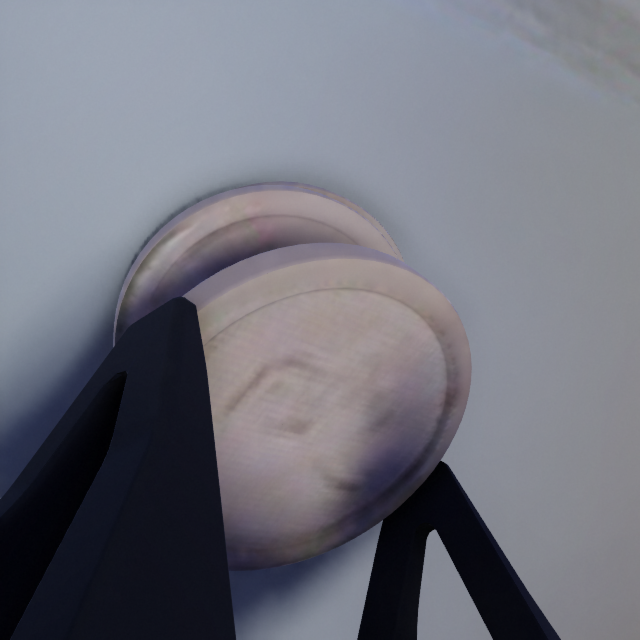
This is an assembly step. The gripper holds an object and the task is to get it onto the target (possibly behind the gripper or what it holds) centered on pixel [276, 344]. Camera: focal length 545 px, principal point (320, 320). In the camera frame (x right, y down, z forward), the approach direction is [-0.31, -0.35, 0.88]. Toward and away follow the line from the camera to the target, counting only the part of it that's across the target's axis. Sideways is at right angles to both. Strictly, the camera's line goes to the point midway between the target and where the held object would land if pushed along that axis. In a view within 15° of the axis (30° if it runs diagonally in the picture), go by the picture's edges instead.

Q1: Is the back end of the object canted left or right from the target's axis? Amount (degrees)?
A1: right, 1 deg
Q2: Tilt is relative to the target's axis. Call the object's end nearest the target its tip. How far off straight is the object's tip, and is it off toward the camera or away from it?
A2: 9°, toward the camera
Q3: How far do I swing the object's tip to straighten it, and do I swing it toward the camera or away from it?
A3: 9°, away from the camera
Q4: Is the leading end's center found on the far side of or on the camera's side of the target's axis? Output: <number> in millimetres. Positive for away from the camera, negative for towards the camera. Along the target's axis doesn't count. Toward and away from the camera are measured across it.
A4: 4
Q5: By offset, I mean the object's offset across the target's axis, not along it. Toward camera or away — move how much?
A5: 4 mm toward the camera.
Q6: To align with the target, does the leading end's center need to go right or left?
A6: right
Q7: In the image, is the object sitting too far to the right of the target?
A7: No
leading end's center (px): (298, 410)
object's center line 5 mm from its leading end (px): (306, 424)
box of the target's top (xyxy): [114, 189, 413, 472]
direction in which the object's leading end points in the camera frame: [-0.38, -0.46, 0.80]
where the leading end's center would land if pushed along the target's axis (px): (272, 362)
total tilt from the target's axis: 9 deg
